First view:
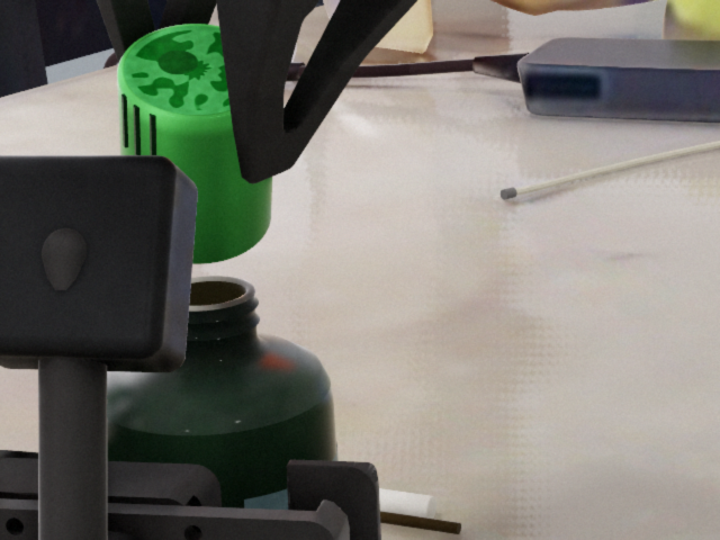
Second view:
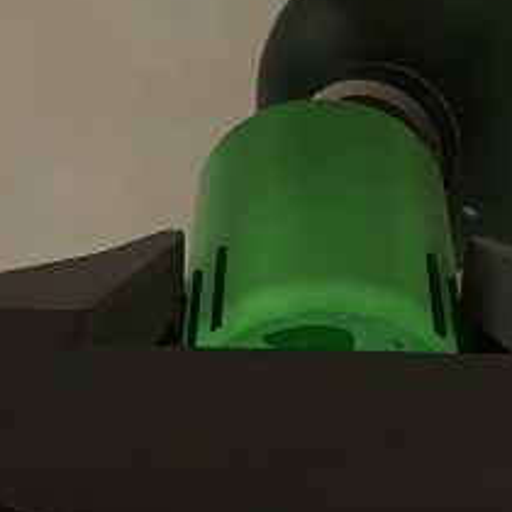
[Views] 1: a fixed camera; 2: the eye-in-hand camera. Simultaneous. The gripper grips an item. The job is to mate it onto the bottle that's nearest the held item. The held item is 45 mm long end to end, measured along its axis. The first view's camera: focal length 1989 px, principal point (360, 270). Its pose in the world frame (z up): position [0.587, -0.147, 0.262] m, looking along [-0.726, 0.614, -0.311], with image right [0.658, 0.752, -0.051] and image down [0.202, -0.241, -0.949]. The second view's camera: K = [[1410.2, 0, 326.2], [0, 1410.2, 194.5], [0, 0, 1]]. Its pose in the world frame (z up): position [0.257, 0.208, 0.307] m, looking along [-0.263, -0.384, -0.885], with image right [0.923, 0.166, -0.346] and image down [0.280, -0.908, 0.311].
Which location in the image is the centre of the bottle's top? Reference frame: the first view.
(205, 290)
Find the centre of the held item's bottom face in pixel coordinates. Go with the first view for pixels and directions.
(197, 214)
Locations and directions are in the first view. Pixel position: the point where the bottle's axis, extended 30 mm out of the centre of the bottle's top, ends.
(195, 174)
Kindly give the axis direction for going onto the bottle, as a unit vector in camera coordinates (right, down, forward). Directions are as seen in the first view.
[0.05, 0.95, 0.31]
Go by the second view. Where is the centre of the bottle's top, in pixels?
(363, 158)
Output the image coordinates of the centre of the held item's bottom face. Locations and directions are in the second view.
(320, 203)
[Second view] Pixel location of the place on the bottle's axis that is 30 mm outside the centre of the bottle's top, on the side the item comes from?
(294, 220)
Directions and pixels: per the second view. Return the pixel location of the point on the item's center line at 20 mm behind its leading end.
(321, 288)
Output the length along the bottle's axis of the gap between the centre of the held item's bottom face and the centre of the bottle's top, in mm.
20.1
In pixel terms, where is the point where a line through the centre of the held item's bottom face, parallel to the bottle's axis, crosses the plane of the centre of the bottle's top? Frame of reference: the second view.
(364, 163)
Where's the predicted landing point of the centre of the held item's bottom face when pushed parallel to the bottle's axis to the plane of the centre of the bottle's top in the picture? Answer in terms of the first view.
(203, 291)
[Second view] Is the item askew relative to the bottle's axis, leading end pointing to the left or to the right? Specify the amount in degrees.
20.1 degrees left
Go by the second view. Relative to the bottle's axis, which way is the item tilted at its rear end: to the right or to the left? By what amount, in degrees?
20.1 degrees right
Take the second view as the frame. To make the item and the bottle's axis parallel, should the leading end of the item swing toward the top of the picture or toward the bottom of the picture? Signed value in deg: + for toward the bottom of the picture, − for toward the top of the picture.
+15.7
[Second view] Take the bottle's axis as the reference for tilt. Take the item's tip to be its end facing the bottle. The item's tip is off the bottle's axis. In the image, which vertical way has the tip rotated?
Up
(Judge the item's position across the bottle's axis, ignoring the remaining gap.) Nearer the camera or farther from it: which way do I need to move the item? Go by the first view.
Farther from it.
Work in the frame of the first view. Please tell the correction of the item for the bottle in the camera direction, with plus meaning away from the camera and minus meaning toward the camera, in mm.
+0.7 mm
